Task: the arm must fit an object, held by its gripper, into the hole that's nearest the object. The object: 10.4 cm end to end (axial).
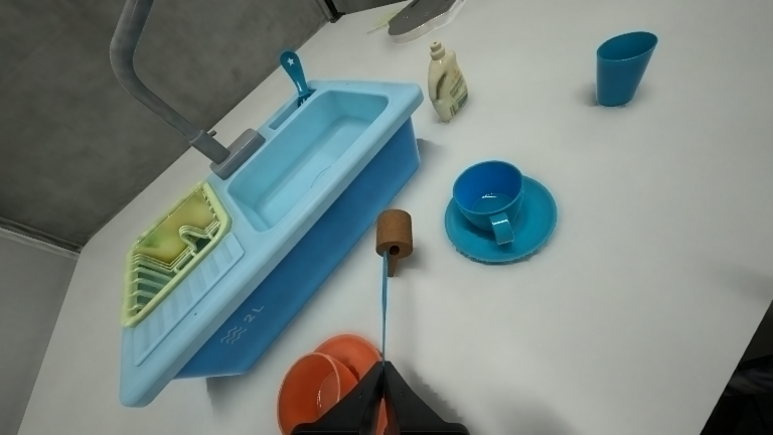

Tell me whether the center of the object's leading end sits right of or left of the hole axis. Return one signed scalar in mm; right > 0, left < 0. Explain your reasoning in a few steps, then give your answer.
Leading end at (385, 251), hole at (394, 250)
Gap along the axis ≈ 1.6 mm
Pushed straight in, it lands at (385, 249)
Its miss has a component of 8.9 px left
Scale that way ≈ 1.15 px/mm
Offset = 8.9 / 1.15 = 7.7 mm
Answer: -7.7

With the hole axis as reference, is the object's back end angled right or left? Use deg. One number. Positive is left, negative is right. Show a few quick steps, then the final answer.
Leading end at (385, 251)
50 mm back along its center line: (384, 310)
If it were straight, that would be at (384, 310)
The difference has a component of 0.3 px left
At about 1.33 px/mm, that's 0.3 / 1.33 = 0.2 mm
Its back end leans asin(0.2 / 50) = 0° that way
Answer: 0

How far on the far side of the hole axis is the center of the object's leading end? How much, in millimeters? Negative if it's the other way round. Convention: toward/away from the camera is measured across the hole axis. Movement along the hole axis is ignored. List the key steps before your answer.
Leading end at (385, 251), hole at (394, 250)
Gap along the axis ≈ 1.6 mm
Pushed straight in, it lands at (385, 249)
Its miss has a component of 0.8 px towards the camera
Scale that way ≈ 0.57 px/mm
Offset = 0.8 / 0.57 = 1.4 mm
Answer: -1.4
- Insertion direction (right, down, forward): [0.01, -0.81, 0.59]
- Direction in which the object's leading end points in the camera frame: [0.02, -0.81, 0.59]
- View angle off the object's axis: 61 degrees
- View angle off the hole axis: 61 degrees
